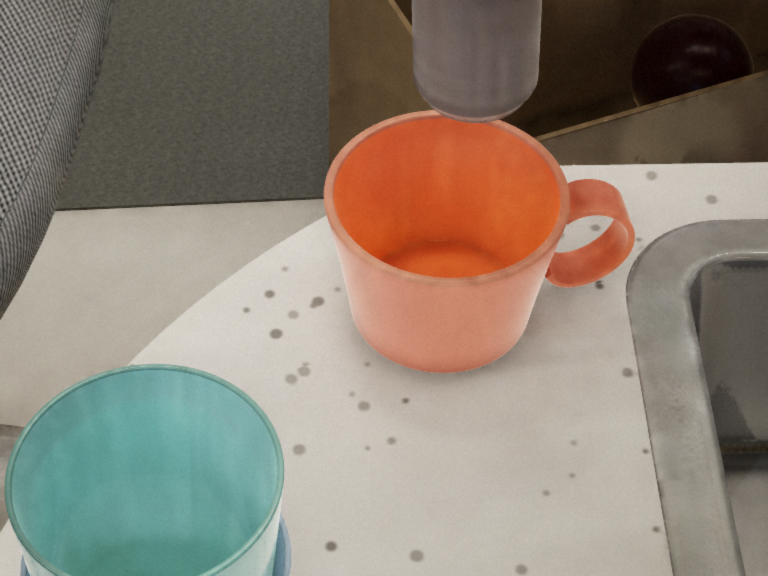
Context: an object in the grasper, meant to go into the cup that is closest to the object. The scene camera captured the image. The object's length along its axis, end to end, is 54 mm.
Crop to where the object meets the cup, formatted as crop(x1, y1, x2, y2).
crop(220, 0, 630, 410)
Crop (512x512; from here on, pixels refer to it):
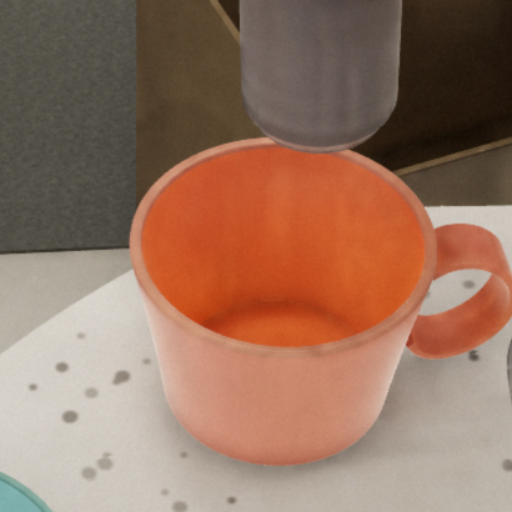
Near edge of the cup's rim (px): x=275, y=345
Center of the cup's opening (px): x=283, y=240
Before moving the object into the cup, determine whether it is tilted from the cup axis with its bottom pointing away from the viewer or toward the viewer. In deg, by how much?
1° away
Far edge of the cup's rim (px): x=290, y=143
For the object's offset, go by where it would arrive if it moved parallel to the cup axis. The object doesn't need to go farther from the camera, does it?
No, it doesn't.
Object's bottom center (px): x=319, y=108
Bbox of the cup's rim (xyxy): [141, 143, 424, 345]
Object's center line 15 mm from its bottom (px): x=319, y=44
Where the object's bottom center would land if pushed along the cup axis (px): x=309, y=230
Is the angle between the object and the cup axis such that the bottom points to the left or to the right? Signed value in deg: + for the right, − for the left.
3
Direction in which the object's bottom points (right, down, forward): [0.03, 0.66, 0.75]
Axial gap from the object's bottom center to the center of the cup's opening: 3.1 cm
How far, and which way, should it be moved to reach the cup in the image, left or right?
5 mm left
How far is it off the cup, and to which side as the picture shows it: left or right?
5 mm to the right
